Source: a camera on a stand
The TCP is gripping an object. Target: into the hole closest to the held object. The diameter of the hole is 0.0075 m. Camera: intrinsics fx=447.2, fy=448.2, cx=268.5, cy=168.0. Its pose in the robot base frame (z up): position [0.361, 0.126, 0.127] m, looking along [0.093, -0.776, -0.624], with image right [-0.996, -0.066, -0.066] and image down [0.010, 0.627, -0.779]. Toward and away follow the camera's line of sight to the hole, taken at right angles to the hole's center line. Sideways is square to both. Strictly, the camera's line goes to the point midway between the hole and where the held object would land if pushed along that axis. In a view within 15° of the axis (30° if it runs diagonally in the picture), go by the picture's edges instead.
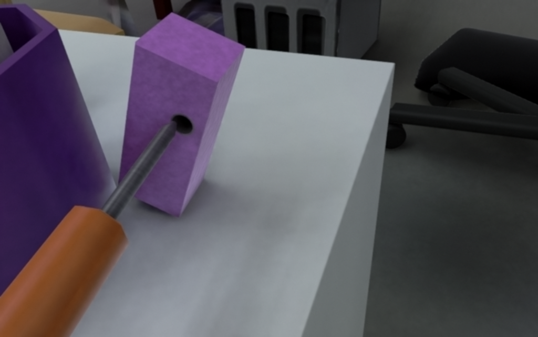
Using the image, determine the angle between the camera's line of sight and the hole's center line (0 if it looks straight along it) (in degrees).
44 degrees
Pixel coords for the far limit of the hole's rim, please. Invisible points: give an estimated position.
(177, 130)
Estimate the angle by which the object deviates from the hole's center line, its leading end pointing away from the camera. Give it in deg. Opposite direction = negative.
-2
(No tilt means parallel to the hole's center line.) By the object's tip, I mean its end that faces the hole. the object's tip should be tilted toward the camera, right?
no
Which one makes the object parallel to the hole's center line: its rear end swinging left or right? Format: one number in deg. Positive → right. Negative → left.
-3
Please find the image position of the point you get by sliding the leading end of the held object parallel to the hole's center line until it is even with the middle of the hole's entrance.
(179, 116)
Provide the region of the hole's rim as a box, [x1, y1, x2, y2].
[172, 115, 192, 133]
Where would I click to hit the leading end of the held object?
(174, 122)
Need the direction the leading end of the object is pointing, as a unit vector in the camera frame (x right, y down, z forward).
[0.27, -0.66, 0.70]
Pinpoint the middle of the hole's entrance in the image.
(182, 124)
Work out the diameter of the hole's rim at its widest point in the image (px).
23 px
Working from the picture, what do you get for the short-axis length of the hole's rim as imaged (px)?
16 px
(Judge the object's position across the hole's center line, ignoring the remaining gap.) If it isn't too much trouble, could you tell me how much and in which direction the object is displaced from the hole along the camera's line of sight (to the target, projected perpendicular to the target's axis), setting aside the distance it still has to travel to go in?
2.0 mm toward the camera
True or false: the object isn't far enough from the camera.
True
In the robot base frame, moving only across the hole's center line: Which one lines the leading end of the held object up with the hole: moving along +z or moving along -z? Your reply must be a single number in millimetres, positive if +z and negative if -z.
-3.0
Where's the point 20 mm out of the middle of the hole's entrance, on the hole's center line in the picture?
(153, 160)
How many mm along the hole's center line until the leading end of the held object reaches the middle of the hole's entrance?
3.7 mm
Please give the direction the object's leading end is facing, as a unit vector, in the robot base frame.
[-0.21, -0.98, 0.05]
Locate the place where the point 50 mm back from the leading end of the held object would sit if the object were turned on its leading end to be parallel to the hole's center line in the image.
(83, 234)
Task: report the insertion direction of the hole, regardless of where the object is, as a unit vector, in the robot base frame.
[-0.22, -0.97, 0.00]
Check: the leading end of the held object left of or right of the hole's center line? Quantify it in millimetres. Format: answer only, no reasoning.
left, 2.3 mm
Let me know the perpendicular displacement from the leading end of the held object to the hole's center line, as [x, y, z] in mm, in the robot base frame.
[-0.4, 0.1, -3.0]
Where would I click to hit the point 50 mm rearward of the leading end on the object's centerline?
(88, 241)
